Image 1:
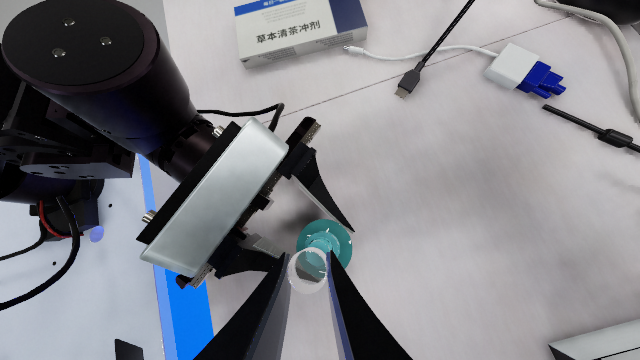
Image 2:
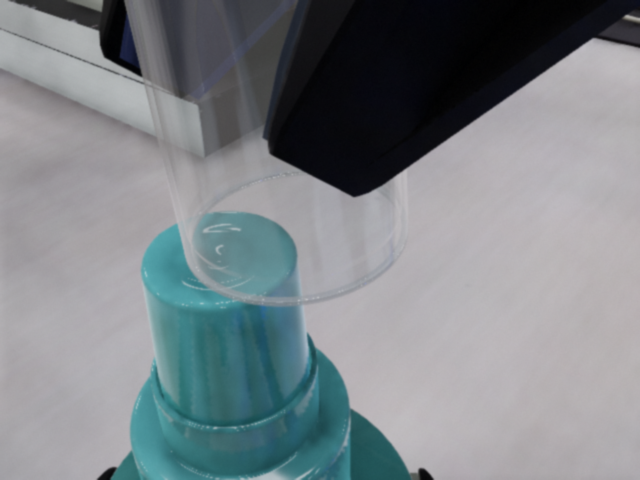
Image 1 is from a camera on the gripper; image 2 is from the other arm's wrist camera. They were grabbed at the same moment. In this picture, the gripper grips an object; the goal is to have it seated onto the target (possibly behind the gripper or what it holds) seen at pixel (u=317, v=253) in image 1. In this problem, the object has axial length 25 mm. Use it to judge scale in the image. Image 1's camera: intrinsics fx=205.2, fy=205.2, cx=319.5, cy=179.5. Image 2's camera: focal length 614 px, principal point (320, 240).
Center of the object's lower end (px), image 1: (311, 265)
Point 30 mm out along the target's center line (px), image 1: (309, 261)
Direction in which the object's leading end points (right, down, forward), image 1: [0.05, 0.29, 0.96]
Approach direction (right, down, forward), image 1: [0.11, 0.23, 0.97]
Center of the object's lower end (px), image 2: (296, 229)
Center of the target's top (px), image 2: (219, 252)
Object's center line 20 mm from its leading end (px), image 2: (266, 8)
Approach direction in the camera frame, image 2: [0.00, 0.79, 0.61]
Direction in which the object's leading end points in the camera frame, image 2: [0.08, 0.80, 0.60]
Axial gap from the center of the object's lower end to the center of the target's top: 1.8 mm
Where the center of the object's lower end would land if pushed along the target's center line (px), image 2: (296, 245)
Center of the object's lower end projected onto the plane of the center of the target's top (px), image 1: (312, 265)
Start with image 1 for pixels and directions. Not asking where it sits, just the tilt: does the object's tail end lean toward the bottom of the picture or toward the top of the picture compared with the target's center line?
Up
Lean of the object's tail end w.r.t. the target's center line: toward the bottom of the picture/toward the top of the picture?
Up
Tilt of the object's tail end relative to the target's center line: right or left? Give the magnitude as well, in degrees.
Right, 3°
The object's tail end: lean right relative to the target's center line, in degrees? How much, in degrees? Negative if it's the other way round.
3
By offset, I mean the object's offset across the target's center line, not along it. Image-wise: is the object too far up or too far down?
Too far down
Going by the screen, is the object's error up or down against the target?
The error is down on the screen.
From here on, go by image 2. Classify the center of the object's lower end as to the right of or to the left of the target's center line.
Right
